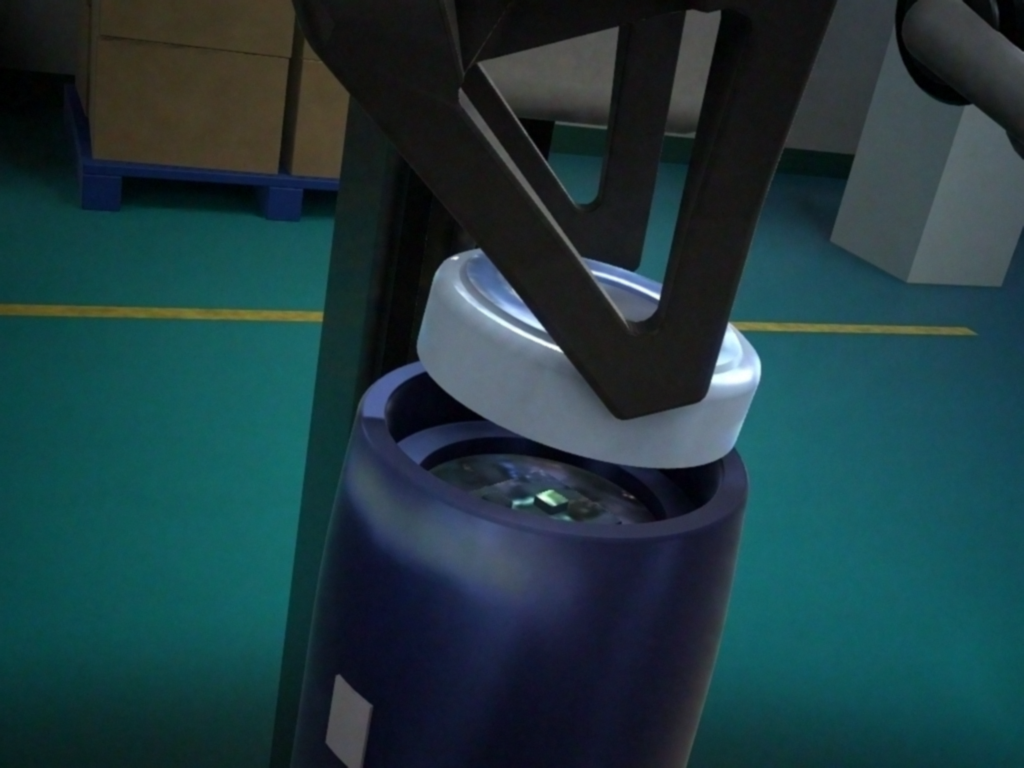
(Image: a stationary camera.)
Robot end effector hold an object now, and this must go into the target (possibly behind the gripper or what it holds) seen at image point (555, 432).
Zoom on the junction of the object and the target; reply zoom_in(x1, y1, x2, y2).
zoom_in(350, 80, 950, 680)
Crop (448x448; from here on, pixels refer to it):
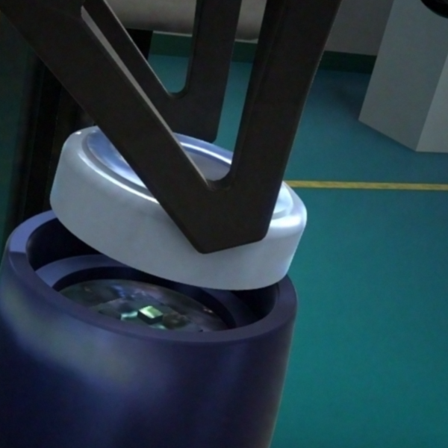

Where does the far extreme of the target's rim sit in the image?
[164, 217]

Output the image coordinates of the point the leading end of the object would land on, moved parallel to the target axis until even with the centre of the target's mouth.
[162, 260]

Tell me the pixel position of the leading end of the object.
[170, 225]

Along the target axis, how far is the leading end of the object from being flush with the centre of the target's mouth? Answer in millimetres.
9.5 mm

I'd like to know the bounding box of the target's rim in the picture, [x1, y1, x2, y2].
[28, 211, 279, 329]

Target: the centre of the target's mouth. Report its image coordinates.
[153, 263]

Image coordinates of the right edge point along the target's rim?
[279, 291]

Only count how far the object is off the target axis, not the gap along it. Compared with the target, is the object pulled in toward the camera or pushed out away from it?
Pushed out

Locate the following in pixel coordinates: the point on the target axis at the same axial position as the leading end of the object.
[160, 228]

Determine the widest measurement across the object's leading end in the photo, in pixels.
249

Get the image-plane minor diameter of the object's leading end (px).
92

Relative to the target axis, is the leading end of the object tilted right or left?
Left

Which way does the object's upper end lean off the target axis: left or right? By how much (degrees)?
5 degrees right

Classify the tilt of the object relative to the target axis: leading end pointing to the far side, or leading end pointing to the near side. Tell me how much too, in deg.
1 degree to the near side
